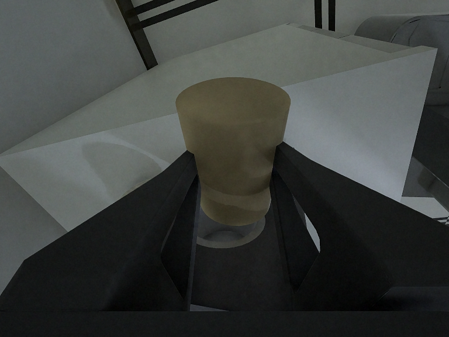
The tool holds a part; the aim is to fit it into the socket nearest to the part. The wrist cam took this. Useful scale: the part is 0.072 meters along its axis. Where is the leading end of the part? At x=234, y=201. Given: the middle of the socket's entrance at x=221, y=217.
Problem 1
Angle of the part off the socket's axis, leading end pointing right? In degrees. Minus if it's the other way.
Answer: 0
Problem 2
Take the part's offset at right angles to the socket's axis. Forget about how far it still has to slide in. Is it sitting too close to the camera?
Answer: No
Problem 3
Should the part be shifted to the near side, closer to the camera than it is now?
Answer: Yes
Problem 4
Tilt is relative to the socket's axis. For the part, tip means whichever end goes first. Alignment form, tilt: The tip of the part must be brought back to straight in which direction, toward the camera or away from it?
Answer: The tip must be brought back 13° toward the camera.
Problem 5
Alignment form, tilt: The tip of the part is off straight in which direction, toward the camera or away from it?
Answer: The tip is off straight by 13° away from the camera.
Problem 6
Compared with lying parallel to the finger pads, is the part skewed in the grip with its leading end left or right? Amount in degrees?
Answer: 0°
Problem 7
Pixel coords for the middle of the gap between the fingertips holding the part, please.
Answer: x=233, y=150
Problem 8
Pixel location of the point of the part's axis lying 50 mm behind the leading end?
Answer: x=233, y=140
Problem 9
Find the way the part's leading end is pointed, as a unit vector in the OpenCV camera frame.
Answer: [0.04, 0.67, 0.75]
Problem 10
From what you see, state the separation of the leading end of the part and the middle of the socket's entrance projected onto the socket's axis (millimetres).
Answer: 9.9 mm
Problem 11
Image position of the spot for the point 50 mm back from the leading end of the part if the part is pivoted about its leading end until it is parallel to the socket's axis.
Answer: x=232, y=127
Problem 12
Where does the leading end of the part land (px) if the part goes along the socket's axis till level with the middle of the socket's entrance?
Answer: x=235, y=212
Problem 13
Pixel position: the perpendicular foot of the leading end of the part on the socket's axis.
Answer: x=220, y=206
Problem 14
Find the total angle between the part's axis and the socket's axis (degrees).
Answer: 13°
